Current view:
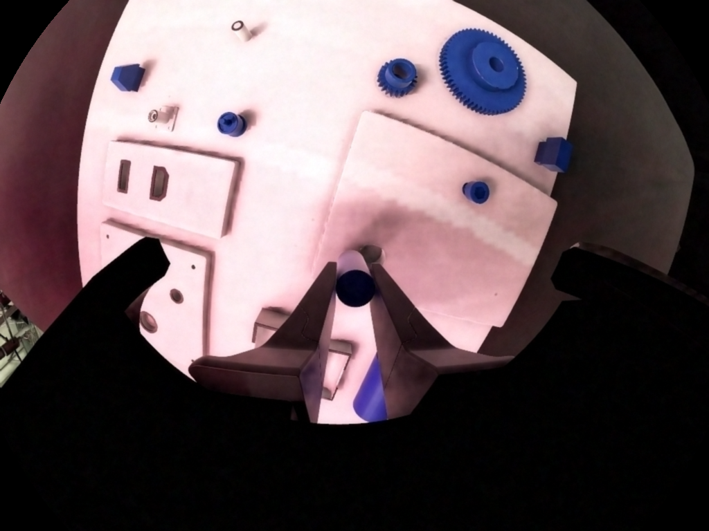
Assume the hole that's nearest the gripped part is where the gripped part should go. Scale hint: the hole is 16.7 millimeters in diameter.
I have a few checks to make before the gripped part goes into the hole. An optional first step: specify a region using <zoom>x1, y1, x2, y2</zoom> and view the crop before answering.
<zoom>330, 250, 430, 350</zoom>
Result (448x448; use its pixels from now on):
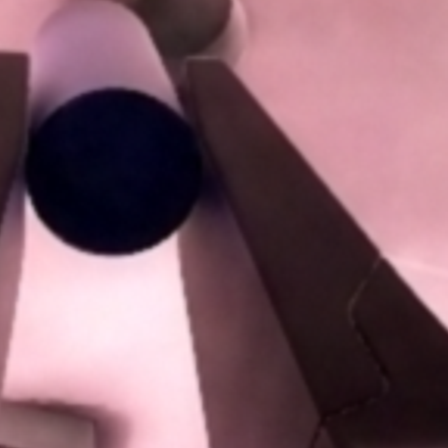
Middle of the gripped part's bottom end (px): [92, 58]
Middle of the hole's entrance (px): [184, 34]
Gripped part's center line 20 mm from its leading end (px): [98, 95]
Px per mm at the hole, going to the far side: 7.1
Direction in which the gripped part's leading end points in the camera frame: [-0.05, -0.21, 0.98]
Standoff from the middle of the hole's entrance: 4.8 mm
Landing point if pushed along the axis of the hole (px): [91, 46]

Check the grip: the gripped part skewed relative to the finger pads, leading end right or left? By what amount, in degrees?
1 degree right

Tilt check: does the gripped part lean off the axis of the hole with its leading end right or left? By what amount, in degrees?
2 degrees left

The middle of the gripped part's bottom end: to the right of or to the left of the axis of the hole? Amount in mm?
12.5 mm left

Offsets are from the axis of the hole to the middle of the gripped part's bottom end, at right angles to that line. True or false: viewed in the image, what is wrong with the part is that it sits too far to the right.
False

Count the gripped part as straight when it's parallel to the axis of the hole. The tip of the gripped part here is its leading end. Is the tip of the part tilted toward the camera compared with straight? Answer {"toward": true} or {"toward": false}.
{"toward": false}

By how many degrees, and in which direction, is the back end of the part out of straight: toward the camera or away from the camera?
8°, toward the camera
